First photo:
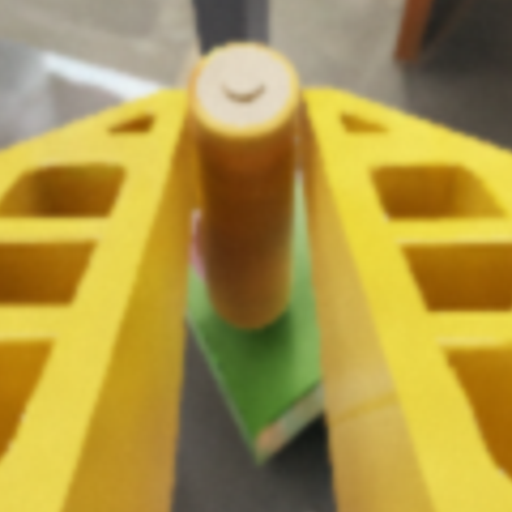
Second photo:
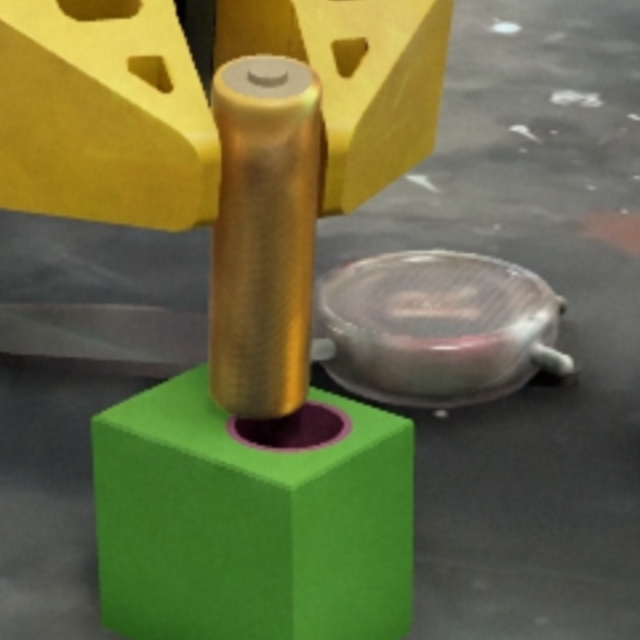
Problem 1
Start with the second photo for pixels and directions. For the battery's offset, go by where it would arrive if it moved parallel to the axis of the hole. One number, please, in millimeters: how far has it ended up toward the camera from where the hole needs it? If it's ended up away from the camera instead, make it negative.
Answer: -6.5 mm
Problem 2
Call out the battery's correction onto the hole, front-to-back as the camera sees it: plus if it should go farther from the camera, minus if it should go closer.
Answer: -6.5 mm
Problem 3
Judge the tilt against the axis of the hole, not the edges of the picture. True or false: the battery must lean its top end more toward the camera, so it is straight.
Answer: False
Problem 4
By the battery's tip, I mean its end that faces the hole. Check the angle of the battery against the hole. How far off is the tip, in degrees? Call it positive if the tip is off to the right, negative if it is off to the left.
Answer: -2°
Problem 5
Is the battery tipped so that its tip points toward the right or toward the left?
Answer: Its tip points toward the left.
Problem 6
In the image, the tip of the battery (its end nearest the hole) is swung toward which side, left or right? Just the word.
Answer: left
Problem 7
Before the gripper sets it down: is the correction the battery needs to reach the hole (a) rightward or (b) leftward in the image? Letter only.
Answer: a
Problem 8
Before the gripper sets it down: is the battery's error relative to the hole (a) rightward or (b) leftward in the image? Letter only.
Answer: b
